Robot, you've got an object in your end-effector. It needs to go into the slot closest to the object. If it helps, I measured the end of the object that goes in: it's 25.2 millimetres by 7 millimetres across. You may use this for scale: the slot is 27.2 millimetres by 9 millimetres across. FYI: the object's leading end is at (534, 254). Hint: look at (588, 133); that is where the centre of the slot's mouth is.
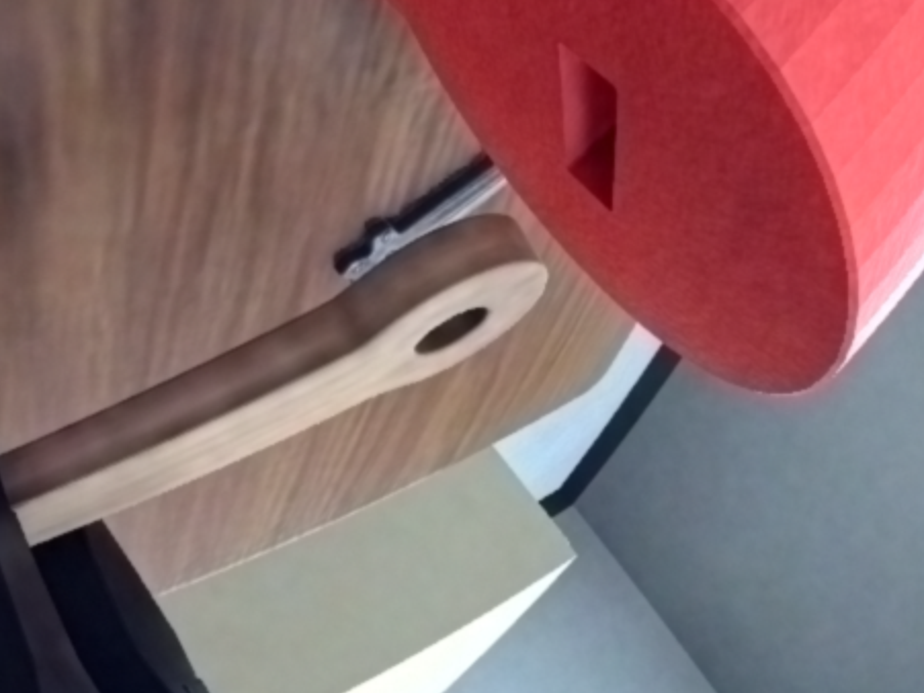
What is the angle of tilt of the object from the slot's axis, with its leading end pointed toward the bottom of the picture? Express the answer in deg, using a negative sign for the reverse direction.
11
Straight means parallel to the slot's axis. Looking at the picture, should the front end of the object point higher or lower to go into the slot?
higher
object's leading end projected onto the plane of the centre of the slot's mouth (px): (622, 176)
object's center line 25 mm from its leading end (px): (342, 356)
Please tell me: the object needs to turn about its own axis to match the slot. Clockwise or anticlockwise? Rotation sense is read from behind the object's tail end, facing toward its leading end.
anticlockwise
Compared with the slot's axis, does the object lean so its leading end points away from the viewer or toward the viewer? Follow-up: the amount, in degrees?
1° toward
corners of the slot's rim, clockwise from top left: (558, 40), (617, 88), (611, 212), (565, 168)
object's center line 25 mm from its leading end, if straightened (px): (363, 392)
